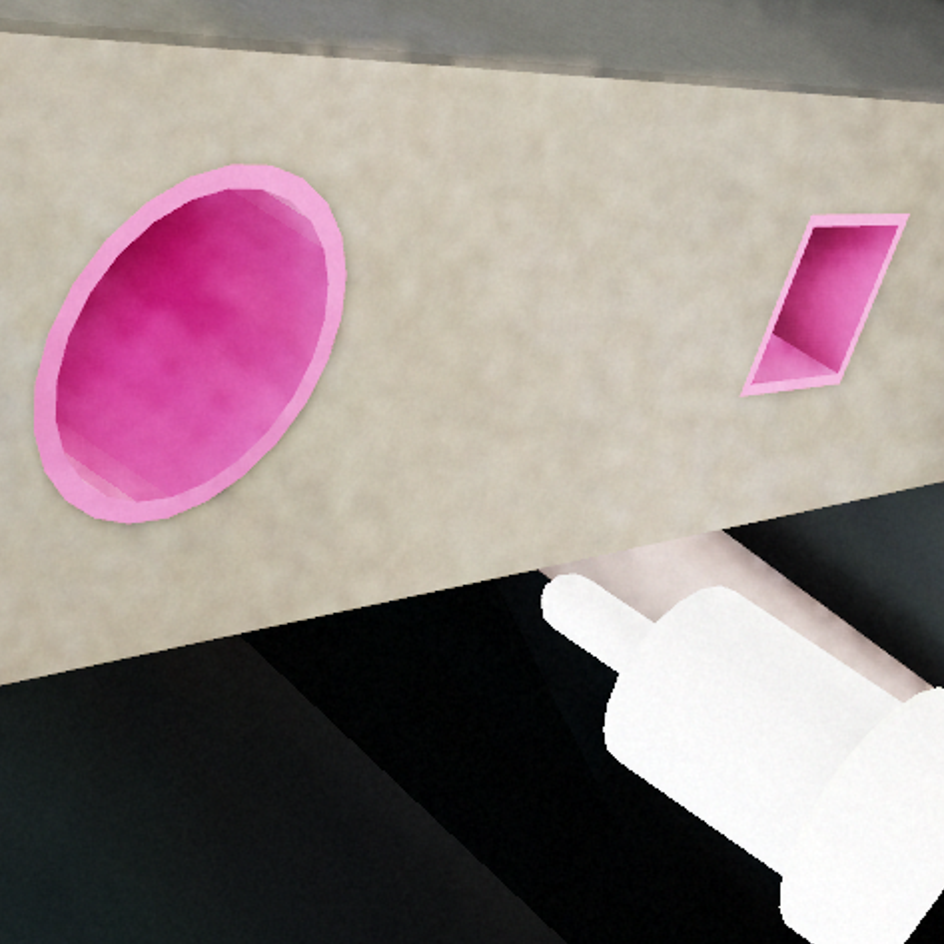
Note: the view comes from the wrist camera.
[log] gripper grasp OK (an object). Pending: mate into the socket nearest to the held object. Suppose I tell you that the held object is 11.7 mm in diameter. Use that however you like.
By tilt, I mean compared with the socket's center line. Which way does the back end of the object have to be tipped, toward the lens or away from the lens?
Away from the lens
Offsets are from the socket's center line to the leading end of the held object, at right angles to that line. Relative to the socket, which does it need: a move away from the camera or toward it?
toward
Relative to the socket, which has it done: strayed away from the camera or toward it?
away
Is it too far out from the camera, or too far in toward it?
Too far out from the camera, 4.4 mm.
